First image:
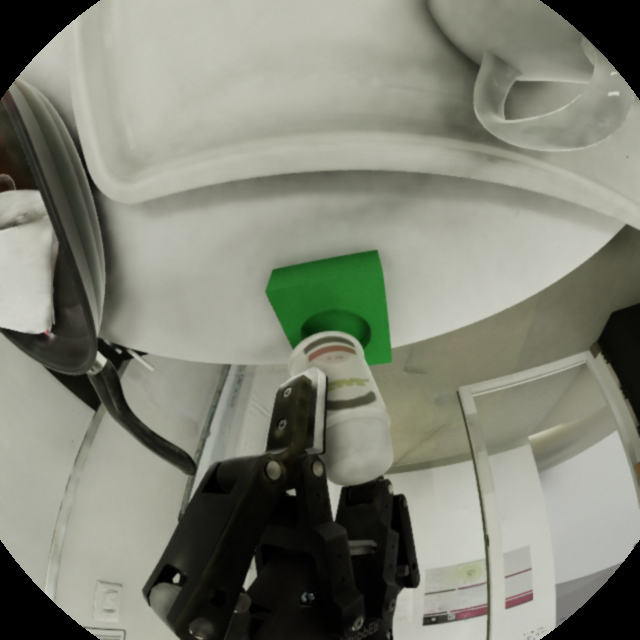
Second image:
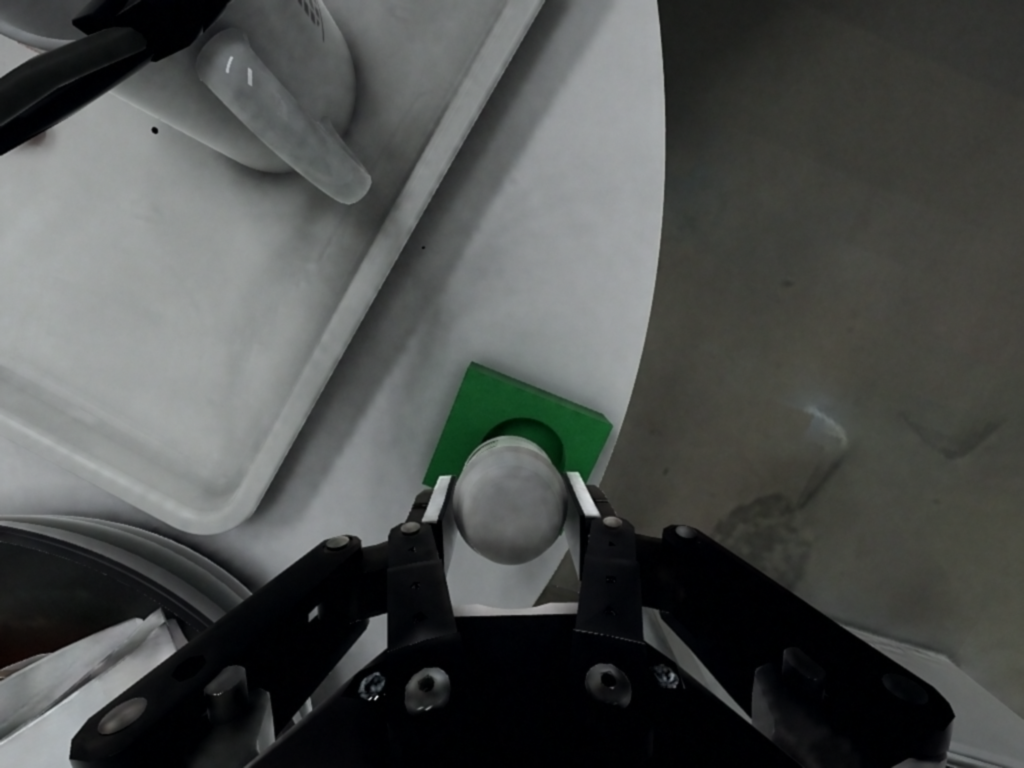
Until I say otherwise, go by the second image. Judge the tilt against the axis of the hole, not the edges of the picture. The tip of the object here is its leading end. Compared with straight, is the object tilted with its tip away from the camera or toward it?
It's tilted with its tip away from the camera.
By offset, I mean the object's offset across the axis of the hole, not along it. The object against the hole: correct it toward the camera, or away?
toward the camera
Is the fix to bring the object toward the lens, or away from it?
Toward the lens, 1.4 mm.
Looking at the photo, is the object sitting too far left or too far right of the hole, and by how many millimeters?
Too far left, 6.8 mm
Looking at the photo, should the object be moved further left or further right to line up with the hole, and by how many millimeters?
Further right, 6.8 mm
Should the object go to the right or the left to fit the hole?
It should go to the right.
